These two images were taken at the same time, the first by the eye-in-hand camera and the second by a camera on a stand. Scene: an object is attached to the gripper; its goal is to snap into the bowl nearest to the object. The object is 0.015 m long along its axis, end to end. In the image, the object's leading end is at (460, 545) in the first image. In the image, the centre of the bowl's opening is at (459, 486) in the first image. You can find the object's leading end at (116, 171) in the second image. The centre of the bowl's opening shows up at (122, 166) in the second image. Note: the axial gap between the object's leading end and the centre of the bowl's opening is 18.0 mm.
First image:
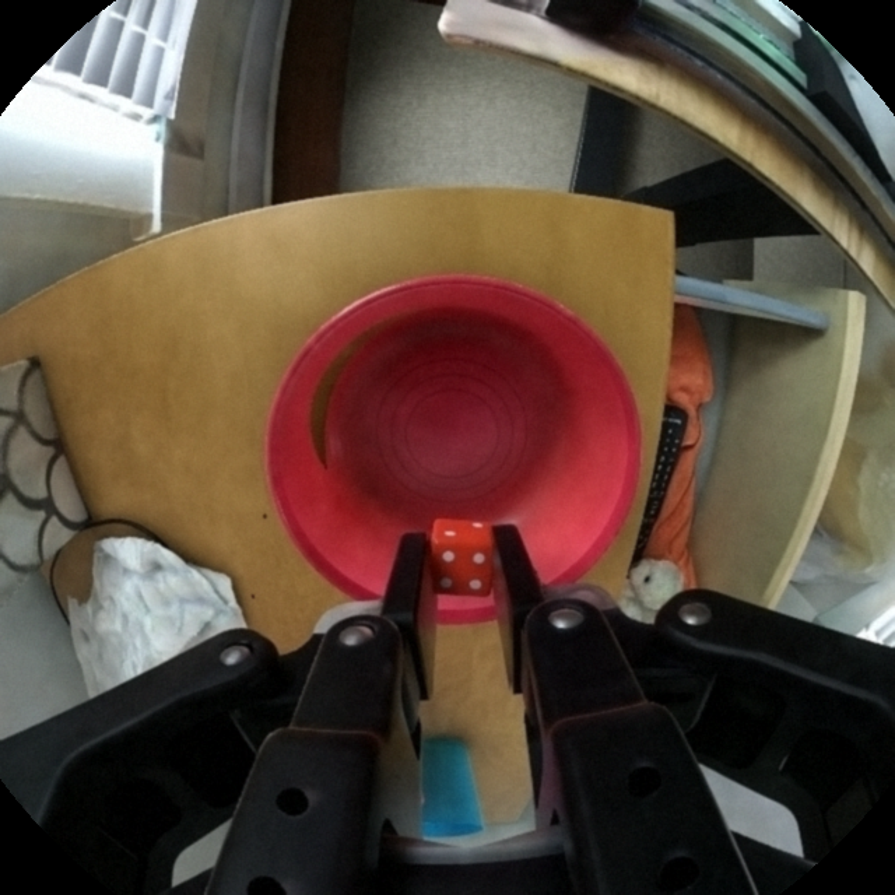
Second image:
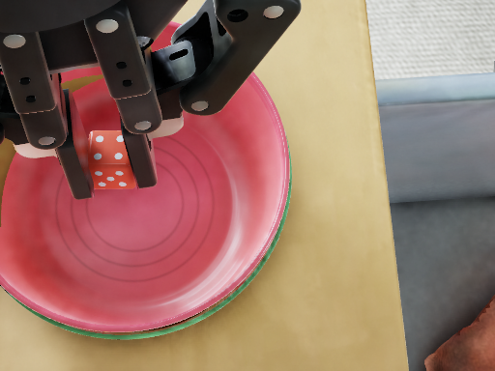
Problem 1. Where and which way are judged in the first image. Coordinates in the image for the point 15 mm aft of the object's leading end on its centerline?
(462, 570)

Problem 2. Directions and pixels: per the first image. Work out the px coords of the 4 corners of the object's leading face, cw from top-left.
(434, 516), (491, 520), (485, 571), (431, 567)

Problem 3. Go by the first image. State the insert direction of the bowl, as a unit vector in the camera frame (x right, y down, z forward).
[-0.03, -0.38, 0.93]

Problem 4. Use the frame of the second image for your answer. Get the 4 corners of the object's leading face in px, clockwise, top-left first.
(96, 153), (139, 153), (136, 190), (92, 190)

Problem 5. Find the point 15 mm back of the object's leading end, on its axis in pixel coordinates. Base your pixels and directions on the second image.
(109, 148)

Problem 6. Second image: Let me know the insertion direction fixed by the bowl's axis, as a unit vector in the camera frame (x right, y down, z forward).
[0.02, 0.32, 0.95]

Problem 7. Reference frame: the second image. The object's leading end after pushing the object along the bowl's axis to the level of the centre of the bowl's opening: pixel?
(121, 188)

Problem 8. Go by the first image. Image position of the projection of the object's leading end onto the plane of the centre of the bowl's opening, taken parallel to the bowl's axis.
(457, 510)

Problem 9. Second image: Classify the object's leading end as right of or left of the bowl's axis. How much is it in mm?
Left, 2.7 mm

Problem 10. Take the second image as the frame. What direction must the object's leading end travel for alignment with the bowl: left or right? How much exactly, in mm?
Right, 2.7 mm

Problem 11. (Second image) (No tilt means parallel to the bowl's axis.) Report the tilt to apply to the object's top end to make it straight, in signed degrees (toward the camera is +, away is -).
+13°

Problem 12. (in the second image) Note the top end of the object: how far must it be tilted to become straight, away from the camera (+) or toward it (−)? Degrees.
-13°

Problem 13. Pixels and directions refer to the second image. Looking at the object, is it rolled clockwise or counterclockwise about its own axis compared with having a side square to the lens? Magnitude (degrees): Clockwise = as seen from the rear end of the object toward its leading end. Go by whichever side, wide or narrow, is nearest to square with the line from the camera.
Clockwise, 19°

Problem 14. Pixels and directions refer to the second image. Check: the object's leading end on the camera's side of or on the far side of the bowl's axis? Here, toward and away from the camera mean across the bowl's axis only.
Camera's side

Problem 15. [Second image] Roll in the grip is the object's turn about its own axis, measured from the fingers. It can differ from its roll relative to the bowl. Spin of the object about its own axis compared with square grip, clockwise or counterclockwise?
Clockwise

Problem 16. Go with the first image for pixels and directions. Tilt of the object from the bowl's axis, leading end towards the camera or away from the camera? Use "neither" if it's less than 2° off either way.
Away

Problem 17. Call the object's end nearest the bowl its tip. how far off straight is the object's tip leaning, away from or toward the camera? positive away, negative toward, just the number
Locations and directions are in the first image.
+13°
